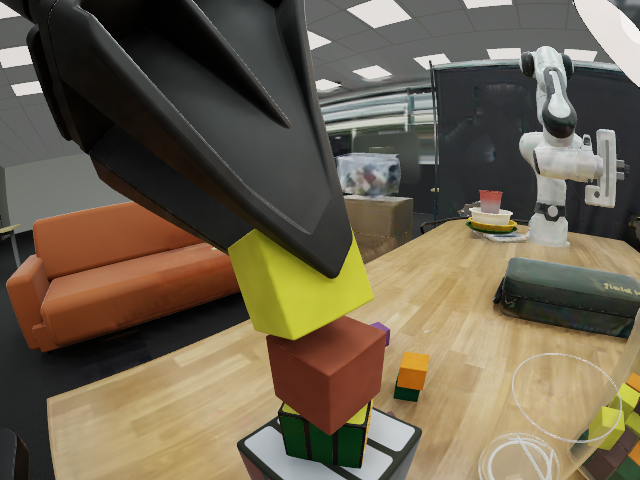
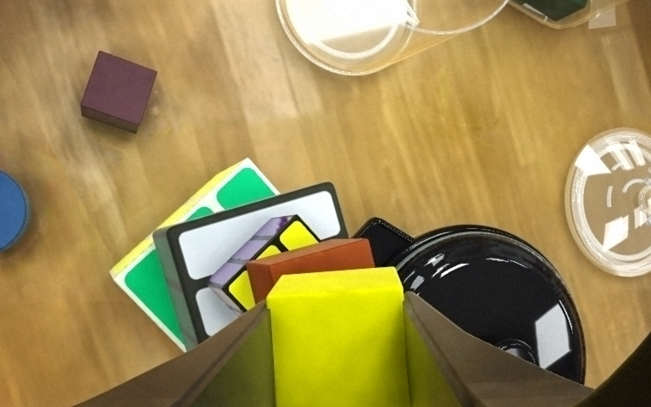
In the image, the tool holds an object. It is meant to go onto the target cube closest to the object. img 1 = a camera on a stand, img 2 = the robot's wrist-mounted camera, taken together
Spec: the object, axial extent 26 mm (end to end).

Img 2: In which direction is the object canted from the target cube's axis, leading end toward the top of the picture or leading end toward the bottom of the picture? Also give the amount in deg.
up, 12°
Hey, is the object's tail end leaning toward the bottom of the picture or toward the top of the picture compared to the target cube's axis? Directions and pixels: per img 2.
down
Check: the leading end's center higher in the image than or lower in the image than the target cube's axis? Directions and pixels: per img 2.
lower
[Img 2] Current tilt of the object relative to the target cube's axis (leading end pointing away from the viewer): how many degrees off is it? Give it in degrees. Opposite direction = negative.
19
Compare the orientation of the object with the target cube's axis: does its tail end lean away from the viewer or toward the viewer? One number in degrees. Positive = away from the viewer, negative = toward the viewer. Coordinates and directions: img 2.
-19
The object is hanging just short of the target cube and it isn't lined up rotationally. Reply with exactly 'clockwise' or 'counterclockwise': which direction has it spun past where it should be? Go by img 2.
clockwise
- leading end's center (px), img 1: [311, 317]
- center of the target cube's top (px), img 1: [326, 334]
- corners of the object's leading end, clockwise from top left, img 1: [254, 331], [322, 301], [375, 299], [293, 341]
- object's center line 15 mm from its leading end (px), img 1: [293, 265]
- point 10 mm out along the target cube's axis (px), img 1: [325, 304]
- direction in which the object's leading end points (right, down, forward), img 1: [0.31, 0.95, -0.03]
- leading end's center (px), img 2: [342, 327]
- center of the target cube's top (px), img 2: [333, 304]
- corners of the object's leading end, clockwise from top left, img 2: [280, 274], [395, 265], [404, 379], [290, 387]
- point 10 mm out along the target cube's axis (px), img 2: [348, 308]
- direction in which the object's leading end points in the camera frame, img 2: [0.05, -0.05, 1.00]
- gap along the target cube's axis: 7.2 mm
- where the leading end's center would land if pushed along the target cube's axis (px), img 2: [331, 323]
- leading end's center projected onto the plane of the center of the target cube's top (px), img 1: [312, 338]
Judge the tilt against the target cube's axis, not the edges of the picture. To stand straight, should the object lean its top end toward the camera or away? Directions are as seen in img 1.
toward
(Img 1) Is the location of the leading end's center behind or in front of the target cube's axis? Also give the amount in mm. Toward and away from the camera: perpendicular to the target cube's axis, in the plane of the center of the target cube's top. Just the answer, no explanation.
in front, 1.9 mm
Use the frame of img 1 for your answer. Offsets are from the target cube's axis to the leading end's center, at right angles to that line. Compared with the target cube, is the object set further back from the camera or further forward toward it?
Further forward
